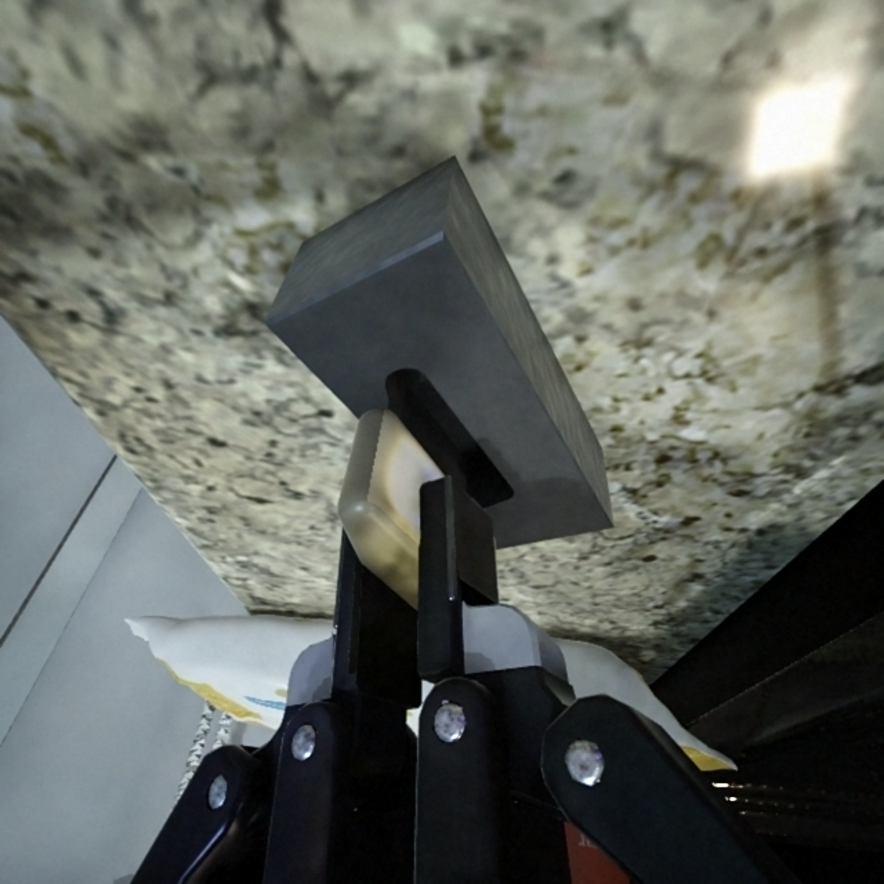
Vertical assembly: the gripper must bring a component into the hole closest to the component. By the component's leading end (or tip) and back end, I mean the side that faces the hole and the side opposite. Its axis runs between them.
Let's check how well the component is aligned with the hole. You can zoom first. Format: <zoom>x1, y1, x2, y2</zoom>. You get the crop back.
<zoom>280, 330, 630, 680</zoom>
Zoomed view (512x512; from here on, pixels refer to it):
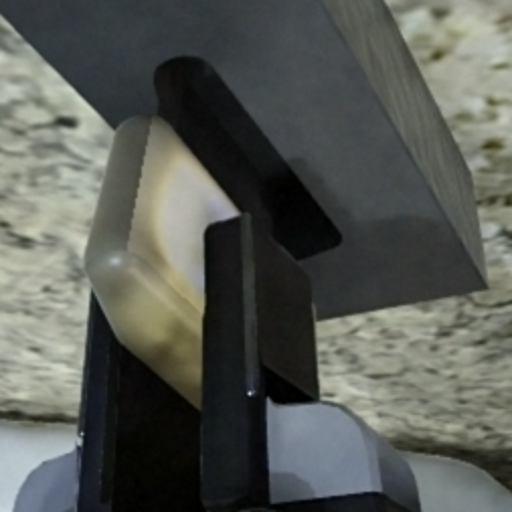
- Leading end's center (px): (213, 229)
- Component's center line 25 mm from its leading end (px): (201, 365)
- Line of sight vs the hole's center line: 51.6 degrees
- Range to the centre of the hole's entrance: 12.8 cm
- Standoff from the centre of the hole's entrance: 12 mm
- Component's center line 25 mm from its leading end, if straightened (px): (195, 375)
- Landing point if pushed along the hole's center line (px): (219, 174)

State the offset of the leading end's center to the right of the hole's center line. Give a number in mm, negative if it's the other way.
-4

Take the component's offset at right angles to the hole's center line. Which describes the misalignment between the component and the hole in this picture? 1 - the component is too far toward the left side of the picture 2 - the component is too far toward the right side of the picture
1

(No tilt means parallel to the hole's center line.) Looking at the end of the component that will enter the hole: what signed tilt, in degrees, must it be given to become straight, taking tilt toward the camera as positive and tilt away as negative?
6.8°

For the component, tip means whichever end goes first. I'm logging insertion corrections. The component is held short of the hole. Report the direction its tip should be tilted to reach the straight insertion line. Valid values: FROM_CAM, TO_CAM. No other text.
TO_CAM
